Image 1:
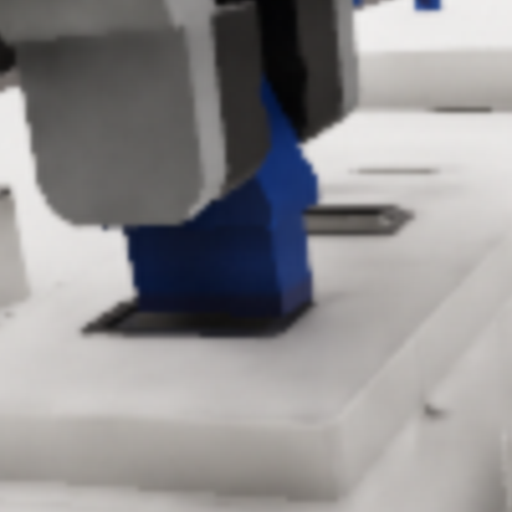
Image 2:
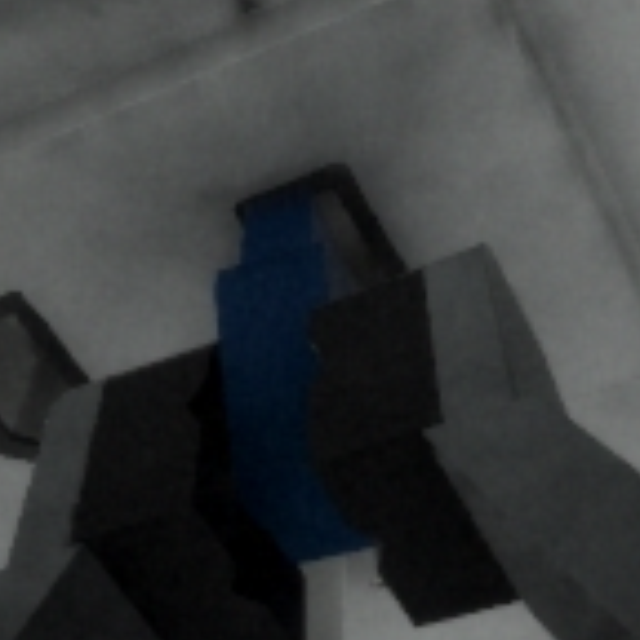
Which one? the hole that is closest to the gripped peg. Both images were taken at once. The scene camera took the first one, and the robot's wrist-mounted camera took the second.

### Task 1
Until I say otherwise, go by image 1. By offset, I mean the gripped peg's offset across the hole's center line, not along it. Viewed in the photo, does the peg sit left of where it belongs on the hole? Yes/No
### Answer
No
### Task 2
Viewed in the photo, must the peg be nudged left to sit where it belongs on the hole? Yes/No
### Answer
Yes
